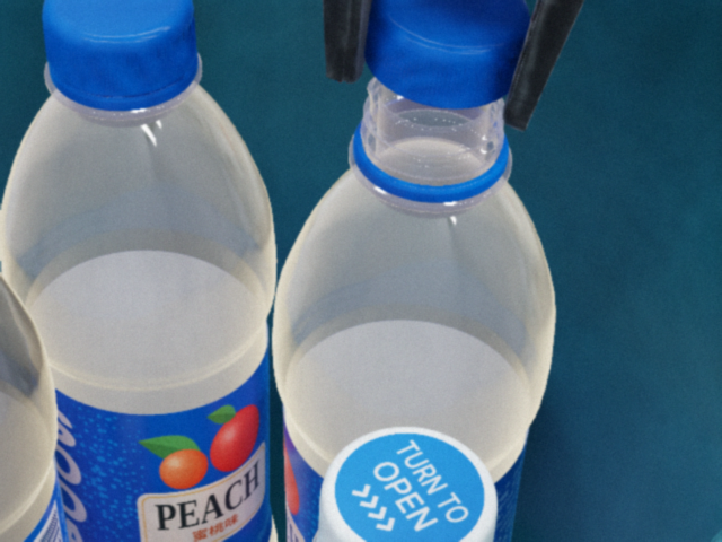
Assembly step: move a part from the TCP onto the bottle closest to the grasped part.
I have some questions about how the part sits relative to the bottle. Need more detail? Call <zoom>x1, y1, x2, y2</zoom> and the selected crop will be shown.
<zoom>280, 0, 570, 290</zoom>
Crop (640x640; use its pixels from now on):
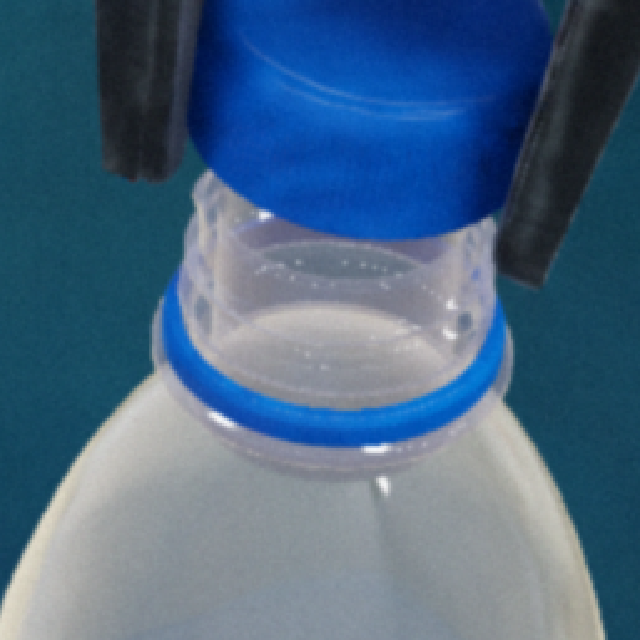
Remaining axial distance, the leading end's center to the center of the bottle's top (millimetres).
4 mm
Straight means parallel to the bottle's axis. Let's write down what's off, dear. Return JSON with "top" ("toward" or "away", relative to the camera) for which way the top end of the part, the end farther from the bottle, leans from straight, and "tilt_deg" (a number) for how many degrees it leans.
{"top": "toward", "tilt_deg": 3}
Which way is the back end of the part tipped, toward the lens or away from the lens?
Toward the lens
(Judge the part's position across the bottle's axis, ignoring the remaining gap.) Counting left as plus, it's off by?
-1 mm
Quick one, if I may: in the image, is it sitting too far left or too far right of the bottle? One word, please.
right
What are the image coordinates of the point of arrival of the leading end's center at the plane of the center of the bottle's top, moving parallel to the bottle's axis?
(355, 165)
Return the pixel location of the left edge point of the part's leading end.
(184, 100)
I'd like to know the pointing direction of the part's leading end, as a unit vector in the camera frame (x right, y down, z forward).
[-0.11, 0.68, 0.72]
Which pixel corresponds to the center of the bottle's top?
(344, 200)
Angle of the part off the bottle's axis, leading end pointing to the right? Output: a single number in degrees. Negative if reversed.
-5
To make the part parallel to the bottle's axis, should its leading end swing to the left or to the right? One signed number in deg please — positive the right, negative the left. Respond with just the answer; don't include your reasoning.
5
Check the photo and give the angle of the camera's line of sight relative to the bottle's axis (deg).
54
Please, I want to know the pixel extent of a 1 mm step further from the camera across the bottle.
6.9
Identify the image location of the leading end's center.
(358, 126)
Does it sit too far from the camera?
Yes.
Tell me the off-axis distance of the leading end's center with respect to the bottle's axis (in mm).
5
